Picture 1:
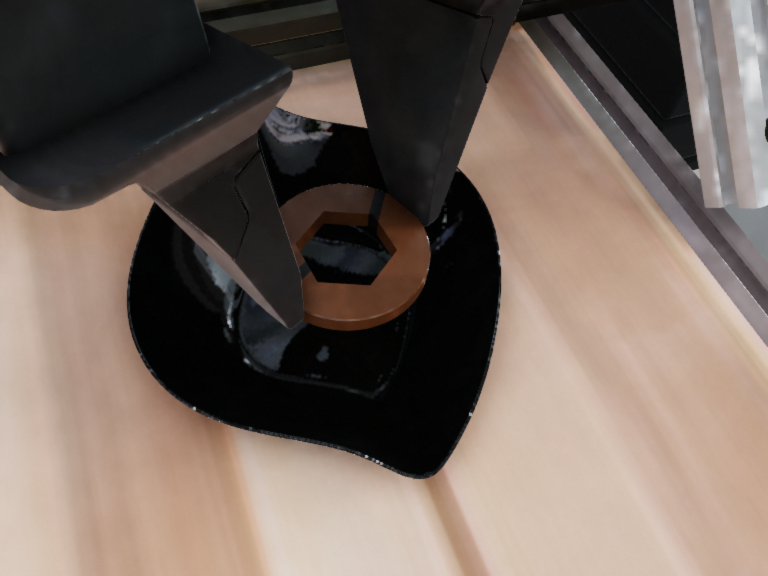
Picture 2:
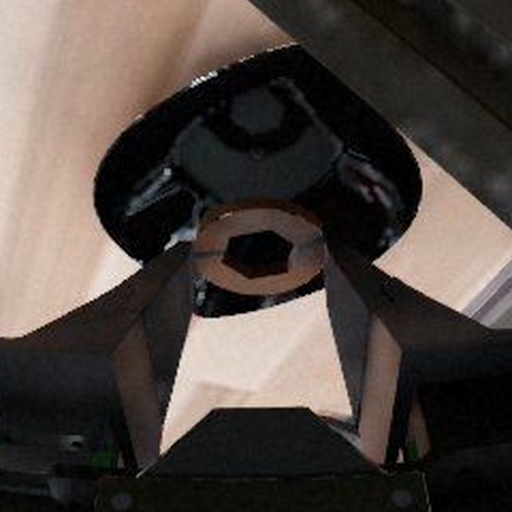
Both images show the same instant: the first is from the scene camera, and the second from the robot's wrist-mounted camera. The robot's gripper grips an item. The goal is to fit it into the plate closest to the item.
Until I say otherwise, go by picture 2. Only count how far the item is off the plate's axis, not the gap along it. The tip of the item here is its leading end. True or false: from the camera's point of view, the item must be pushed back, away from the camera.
False
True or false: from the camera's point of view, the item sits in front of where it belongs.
False
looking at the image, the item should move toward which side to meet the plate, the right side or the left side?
the left side
